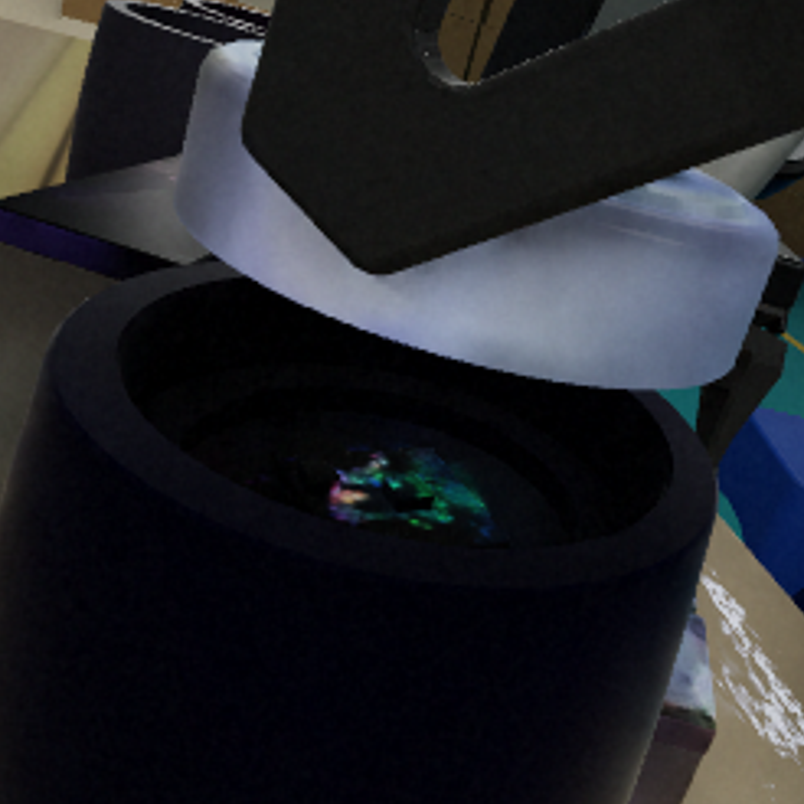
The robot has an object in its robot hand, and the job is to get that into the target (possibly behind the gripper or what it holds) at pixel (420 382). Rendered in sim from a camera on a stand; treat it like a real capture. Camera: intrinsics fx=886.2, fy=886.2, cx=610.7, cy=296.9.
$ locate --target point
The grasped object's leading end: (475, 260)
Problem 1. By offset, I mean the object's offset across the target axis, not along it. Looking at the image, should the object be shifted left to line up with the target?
Yes
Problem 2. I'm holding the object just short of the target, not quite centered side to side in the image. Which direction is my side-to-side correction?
Leftward.
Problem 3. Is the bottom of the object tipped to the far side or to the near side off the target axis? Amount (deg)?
near side, 1°
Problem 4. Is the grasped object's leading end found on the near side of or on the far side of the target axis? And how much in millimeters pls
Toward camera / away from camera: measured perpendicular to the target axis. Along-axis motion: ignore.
near side, 2.9 mm
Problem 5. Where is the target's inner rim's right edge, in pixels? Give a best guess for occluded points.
(669, 449)
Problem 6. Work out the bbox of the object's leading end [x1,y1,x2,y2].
[173, 166, 735, 389]
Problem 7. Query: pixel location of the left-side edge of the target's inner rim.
(144, 309)
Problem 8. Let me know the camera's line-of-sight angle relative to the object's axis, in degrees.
75°
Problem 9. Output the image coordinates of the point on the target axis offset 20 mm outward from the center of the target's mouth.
(466, 222)
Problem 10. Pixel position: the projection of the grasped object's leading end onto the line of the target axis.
(459, 248)
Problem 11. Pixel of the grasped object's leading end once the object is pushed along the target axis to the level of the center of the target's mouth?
(434, 397)
